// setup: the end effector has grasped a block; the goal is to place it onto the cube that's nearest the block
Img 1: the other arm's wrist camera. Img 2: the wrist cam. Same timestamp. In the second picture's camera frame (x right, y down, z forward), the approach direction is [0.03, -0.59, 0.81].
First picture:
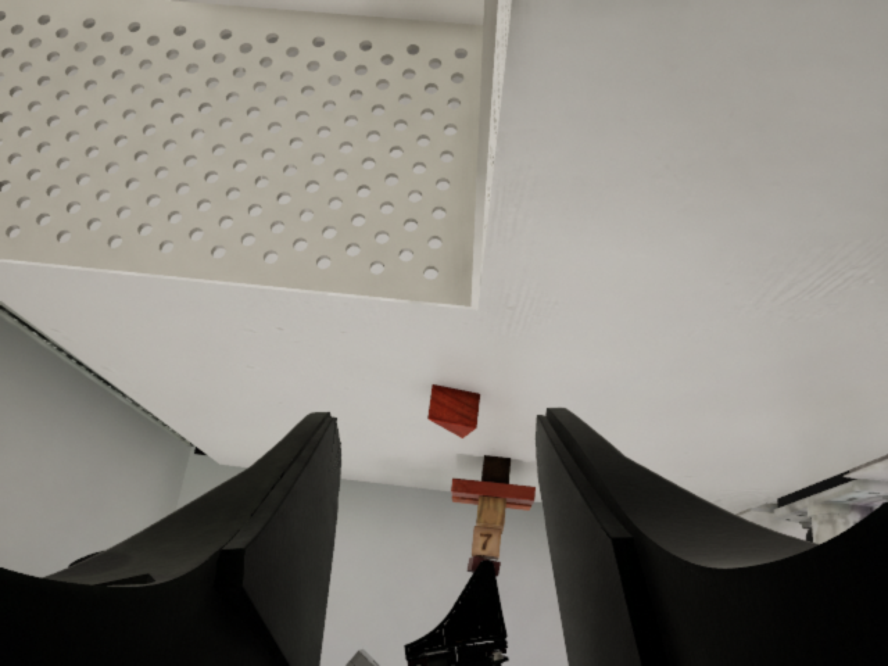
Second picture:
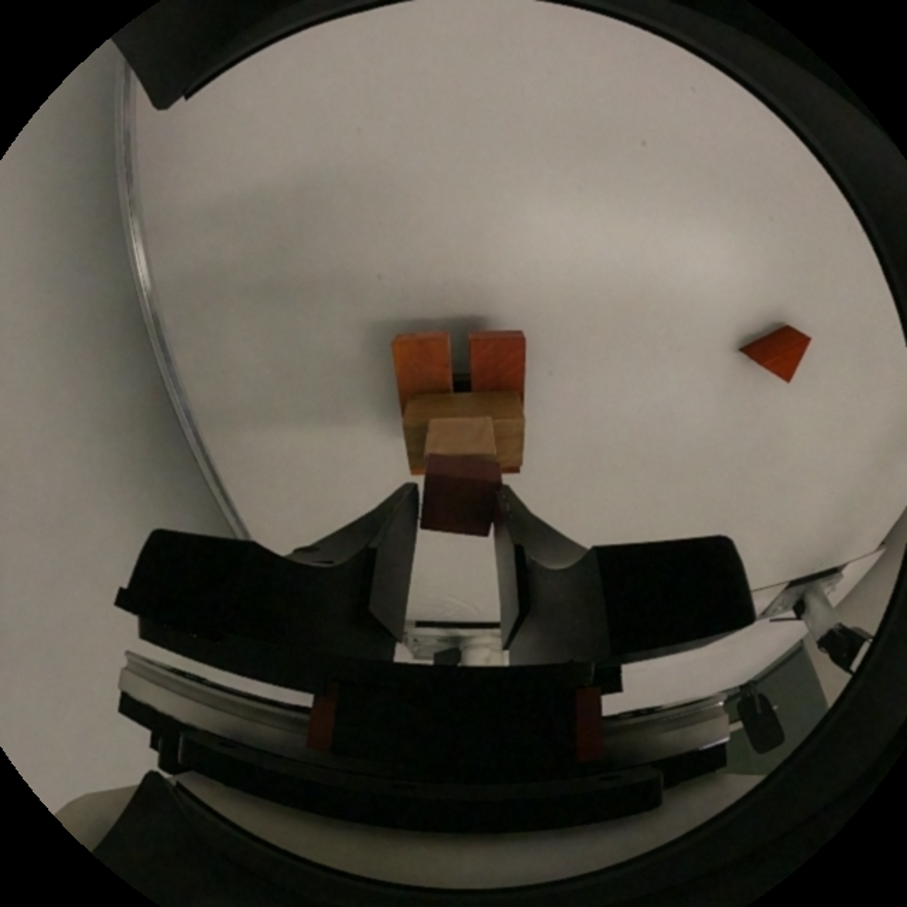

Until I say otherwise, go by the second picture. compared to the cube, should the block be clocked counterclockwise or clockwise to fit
counterclockwise
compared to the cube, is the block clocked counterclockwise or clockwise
clockwise
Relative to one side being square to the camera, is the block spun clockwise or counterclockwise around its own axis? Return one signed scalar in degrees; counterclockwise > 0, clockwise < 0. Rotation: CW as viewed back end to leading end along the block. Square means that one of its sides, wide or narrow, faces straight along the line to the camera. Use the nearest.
-6
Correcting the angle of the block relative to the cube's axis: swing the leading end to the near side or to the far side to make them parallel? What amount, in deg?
near side, 5°
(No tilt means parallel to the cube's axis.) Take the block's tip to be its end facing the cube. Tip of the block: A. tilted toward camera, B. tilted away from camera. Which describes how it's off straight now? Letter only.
B
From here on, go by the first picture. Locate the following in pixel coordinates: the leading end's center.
(484, 559)
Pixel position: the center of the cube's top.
(485, 557)
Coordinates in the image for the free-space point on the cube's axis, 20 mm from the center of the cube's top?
(483, 577)
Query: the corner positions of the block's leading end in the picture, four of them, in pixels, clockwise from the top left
(469, 557), (474, 555), (501, 562), (495, 563)
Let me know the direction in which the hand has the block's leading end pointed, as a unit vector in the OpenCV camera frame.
[0.20, -0.91, 0.36]
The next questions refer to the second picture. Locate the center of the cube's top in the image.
(461, 482)
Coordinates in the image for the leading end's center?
(459, 485)
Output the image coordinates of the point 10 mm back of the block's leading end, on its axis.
(459, 500)
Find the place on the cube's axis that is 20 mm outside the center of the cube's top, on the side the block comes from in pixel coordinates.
(460, 515)
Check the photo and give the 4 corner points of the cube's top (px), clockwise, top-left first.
(423, 455), (496, 453), (495, 505), (430, 507)
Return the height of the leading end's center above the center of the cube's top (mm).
2.4 mm
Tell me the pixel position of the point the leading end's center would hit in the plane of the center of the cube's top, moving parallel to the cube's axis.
(459, 482)
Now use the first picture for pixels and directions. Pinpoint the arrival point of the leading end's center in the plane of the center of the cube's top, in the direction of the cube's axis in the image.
(485, 557)
